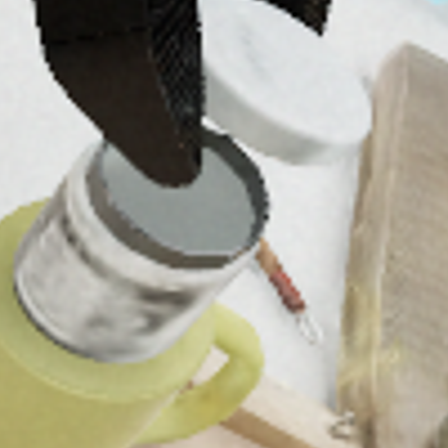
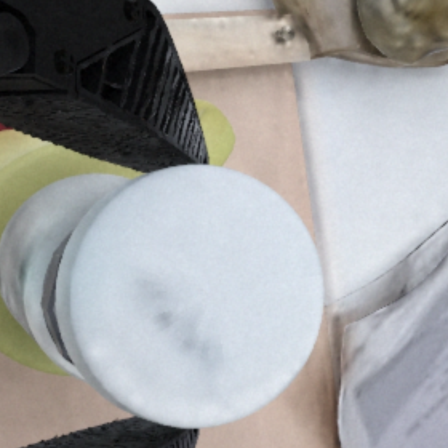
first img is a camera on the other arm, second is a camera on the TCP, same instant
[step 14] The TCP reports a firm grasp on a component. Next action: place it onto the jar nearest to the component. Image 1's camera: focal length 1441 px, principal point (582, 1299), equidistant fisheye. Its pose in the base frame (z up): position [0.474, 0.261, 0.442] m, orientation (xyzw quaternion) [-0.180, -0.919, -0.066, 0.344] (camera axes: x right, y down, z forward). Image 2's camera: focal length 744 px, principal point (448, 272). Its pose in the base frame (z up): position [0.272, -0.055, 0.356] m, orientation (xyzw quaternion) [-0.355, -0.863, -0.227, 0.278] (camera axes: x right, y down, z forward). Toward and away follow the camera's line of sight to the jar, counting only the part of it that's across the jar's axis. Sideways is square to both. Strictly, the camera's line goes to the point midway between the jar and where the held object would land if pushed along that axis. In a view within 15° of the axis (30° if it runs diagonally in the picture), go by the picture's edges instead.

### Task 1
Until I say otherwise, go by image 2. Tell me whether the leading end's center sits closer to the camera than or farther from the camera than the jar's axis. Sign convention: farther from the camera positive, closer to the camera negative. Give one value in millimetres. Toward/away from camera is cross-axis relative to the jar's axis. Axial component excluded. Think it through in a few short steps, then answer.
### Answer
Image 2: leading end at (193, 295), jar at (155, 298)
Image 1: leading end at (257, 90), jar at (186, 182)
Let g be the gap along the axis, d the offset away from image 2's camera, and s the offset downward in image 2
s ≈ -5.6 mm
In image 2 it looks 6.5 mm out along the axis: 0.39 g + 0.92 d + 0.03 s = 6.5
In image 1 it looks 30.6 mm out along the axis: 0.74 g - 0.41 d - 0.53 s = 30.6
Solving: g = 33.5 mm, d = -6.9 mm
=> -6.9
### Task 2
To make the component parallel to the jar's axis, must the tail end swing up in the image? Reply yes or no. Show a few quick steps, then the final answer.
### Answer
Leading end at (193, 295)
10 mm back along its center line: (212, 295)
If it were straight, that would be at (211, 305)
The difference has a component of 8.4 px up in the image
At about 4.54 px/mm, that's 8.4 / 4.54 = 1.9 mm
Its tail end leans asin(1.9 / 10) = 11° that way, so its leading end points down in the image
=> No
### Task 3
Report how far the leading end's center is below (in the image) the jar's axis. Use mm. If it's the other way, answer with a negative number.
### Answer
-5.6
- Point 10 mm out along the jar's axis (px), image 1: (204, 161)
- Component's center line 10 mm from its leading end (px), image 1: (282, 65)
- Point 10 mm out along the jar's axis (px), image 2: (168, 307)
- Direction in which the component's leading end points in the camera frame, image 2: [-0.67, 0.01, 0.74]
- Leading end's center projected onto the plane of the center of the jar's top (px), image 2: (145, 268)
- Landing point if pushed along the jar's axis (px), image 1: (194, 162)
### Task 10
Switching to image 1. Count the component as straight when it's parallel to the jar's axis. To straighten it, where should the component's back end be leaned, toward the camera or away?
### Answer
It should be leaned toward the camera.
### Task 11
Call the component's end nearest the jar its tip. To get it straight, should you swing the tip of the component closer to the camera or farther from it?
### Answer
farther
